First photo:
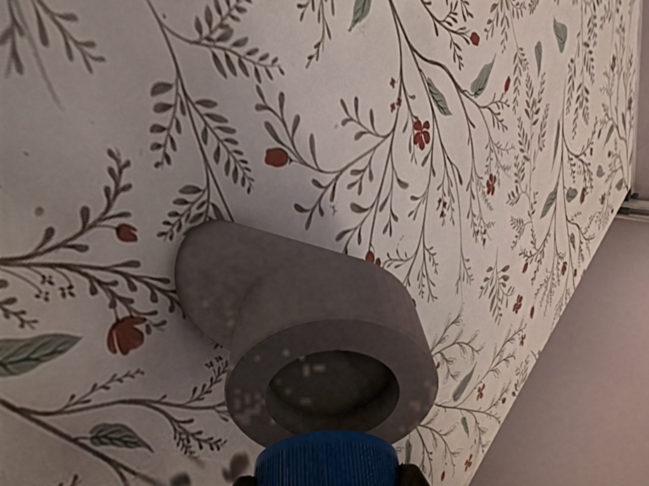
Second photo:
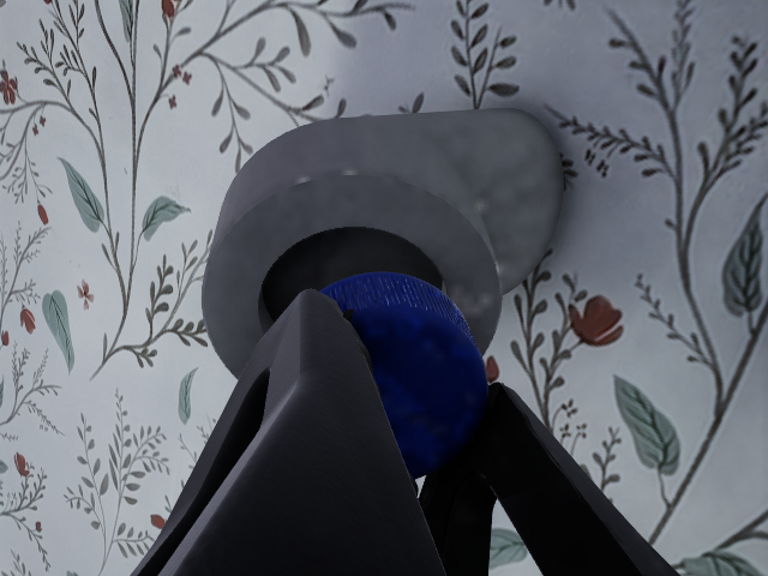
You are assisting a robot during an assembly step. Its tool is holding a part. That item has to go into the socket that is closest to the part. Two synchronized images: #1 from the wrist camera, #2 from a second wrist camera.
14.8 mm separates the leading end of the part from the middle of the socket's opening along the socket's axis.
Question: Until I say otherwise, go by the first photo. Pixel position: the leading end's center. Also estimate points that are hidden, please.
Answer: (326, 463)
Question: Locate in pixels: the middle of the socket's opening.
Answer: (332, 398)
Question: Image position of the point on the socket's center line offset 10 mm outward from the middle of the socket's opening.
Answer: (335, 436)
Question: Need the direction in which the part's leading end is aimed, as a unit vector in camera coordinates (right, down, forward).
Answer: [-0.06, -0.66, 0.75]
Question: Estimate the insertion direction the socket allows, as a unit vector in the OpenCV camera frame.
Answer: [-0.05, -0.53, 0.85]
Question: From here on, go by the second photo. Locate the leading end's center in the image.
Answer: (376, 361)
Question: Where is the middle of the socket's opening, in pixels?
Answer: (353, 310)
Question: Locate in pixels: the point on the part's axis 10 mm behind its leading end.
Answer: (386, 395)
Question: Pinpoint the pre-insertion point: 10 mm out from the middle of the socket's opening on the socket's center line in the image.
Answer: (355, 345)
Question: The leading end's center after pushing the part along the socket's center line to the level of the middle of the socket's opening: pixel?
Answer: (371, 308)
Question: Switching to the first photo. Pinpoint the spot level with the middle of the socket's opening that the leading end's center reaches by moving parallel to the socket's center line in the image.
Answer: (323, 404)
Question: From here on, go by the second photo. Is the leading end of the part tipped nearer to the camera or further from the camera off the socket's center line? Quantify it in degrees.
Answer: 8° further
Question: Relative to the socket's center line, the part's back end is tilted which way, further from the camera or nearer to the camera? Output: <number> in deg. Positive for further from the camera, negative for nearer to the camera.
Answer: -8
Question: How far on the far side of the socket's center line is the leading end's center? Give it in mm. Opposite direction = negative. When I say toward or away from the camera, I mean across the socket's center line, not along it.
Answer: 0
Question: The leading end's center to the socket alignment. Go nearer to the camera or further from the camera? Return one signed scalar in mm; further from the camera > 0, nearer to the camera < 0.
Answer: 0
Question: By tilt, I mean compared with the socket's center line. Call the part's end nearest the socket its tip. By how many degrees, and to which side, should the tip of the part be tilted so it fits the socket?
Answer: 6° to the right
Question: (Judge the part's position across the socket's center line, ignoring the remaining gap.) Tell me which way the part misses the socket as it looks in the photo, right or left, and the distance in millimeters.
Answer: Right, 3 millimeters
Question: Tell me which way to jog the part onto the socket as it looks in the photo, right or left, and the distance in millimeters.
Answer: Left, 3 millimeters
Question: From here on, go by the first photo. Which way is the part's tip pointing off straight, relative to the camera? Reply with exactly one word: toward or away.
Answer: toward
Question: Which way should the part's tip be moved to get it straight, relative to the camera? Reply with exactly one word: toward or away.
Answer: away
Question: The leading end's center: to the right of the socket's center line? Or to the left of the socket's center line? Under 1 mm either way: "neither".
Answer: Left
